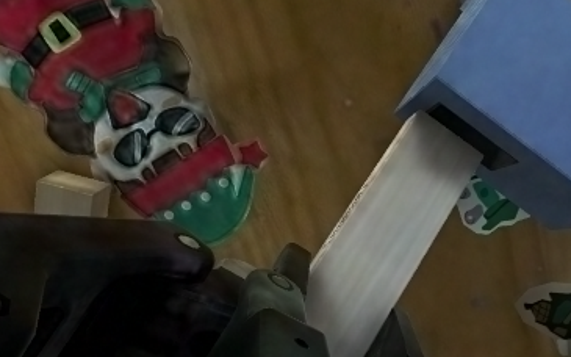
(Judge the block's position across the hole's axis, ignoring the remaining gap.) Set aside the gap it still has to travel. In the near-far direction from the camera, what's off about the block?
It's too far from the camera.
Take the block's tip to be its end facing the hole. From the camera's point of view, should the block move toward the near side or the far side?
Toward the near side.
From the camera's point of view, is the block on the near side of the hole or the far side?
The far side.
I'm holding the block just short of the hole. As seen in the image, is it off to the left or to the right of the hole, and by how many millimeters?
To the left, 6.0 mm
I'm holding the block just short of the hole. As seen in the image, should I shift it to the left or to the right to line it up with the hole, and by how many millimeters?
To the right, 6.0 mm
